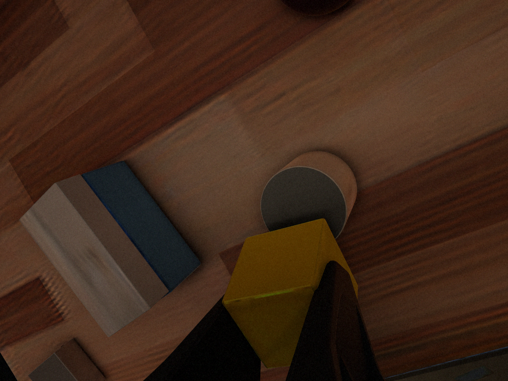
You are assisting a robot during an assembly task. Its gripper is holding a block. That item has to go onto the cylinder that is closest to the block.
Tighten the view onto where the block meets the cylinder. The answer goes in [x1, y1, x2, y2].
[190, 101, 470, 381]
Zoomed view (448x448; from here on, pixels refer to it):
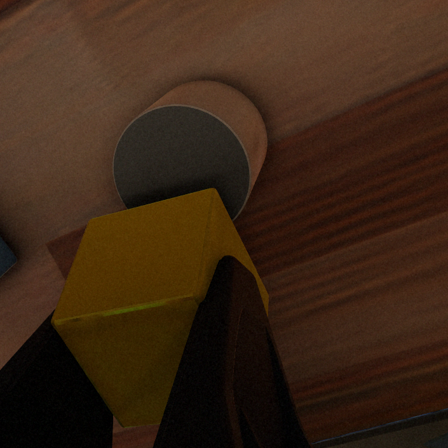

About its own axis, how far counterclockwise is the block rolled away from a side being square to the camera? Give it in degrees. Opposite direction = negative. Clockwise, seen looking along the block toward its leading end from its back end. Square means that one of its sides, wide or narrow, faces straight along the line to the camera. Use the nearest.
32

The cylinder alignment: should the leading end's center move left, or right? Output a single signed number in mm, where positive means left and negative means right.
2.3

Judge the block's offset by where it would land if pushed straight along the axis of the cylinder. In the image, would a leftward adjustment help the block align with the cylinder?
Yes

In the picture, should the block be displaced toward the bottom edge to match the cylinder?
No

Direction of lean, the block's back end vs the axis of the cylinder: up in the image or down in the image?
down
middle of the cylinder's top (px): (179, 173)
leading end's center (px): (178, 256)
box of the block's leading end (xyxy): [87, 185, 269, 316]
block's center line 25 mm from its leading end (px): (159, 350)
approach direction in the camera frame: [0.33, -0.26, 0.91]
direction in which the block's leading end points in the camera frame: [0.22, -0.54, 0.81]
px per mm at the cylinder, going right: 4.6
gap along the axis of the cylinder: 7.9 mm
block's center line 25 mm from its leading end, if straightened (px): (146, 313)
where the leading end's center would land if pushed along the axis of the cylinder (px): (187, 241)
